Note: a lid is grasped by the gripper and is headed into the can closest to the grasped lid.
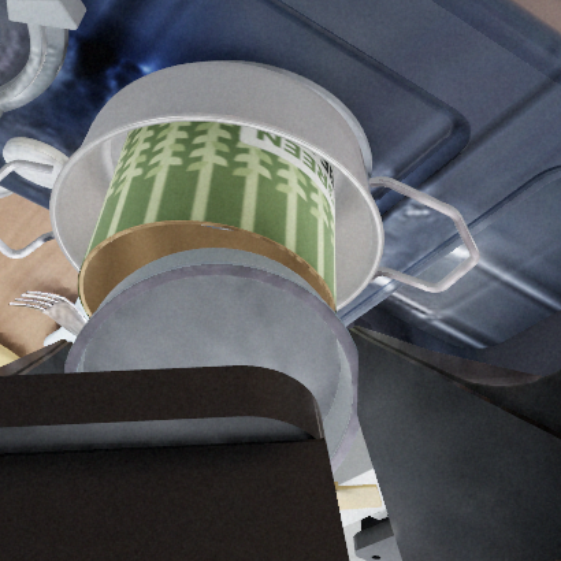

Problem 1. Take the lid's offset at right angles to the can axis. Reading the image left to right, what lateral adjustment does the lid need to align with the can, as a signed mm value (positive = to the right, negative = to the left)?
-4 mm
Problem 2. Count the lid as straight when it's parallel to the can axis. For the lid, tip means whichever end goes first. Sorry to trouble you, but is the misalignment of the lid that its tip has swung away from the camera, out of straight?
Yes
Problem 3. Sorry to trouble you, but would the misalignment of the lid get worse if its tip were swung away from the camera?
Yes
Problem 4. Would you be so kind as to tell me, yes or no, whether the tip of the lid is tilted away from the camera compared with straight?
Yes
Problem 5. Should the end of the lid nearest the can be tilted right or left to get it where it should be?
right
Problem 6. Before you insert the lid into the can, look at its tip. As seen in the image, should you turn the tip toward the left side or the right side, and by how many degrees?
The right side, 7 degrees
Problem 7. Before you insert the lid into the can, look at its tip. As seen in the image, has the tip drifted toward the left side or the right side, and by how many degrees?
The left side, 7 degrees
